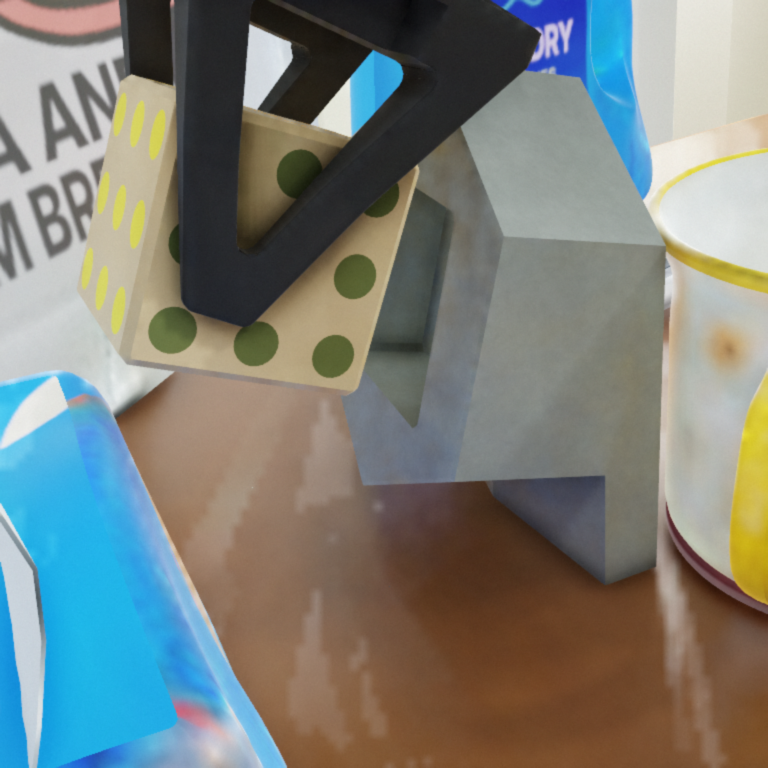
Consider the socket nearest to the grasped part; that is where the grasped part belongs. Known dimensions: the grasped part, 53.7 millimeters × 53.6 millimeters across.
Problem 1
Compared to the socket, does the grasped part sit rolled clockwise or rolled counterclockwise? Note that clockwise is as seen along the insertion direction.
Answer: counterclockwise

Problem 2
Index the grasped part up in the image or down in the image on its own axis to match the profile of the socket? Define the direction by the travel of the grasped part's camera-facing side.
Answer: down

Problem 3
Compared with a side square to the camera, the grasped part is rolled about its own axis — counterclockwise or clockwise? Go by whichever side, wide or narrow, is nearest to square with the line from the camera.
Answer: clockwise

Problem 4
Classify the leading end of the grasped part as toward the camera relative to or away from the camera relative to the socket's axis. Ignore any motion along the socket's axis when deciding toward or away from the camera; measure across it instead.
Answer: toward

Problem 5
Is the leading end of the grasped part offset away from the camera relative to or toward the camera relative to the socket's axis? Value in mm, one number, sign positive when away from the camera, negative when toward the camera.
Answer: -15.1

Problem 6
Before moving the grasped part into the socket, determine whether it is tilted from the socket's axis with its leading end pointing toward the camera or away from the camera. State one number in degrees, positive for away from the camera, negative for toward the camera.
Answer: 6

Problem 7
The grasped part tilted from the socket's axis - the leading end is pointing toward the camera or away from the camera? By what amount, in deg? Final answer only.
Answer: 6 degrees away
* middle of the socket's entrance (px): [393, 289]
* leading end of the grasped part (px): [344, 256]
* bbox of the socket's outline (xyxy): [345, 159, 455, 432]
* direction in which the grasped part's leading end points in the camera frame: [0.87, 0.13, 0.48]
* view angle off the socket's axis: 67 degrees

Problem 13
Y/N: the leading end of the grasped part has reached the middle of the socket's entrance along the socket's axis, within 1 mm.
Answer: no
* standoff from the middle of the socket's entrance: 19.4 mm
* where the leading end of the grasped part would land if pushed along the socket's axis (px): [418, 259]
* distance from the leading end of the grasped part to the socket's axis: 17.0 mm
